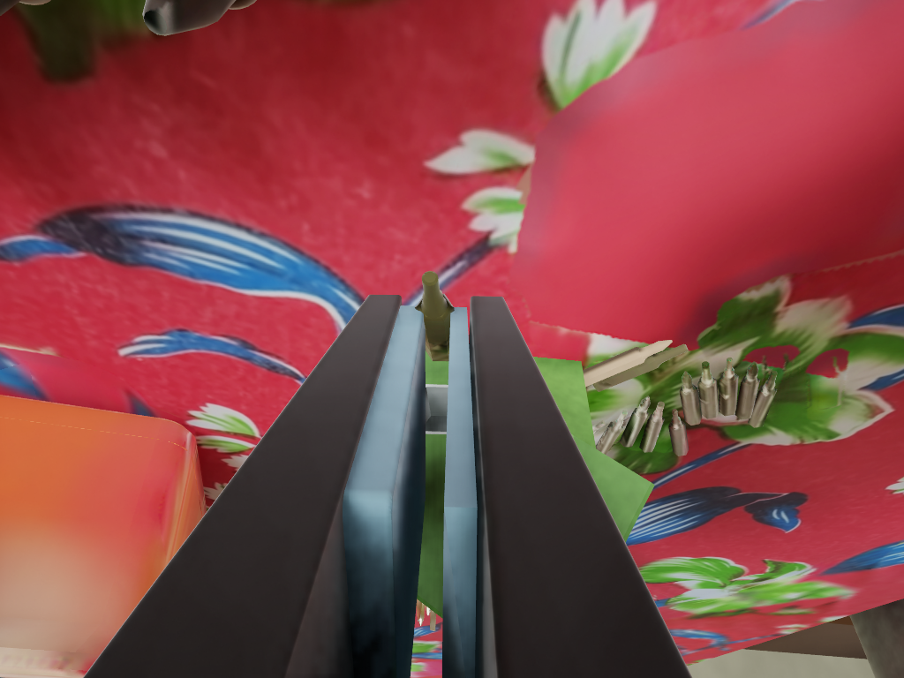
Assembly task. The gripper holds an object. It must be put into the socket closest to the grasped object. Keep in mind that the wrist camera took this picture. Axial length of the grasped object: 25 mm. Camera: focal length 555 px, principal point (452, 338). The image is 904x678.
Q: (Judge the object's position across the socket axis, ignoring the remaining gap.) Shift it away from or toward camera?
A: Toward
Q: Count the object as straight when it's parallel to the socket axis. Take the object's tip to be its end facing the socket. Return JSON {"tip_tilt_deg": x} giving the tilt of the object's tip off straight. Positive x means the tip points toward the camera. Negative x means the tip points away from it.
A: {"tip_tilt_deg": -8}
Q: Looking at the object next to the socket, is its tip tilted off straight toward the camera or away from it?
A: Its tip is tilted off away from the camera.
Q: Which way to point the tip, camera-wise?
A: Toward the camera.
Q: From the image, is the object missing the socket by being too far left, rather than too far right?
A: No
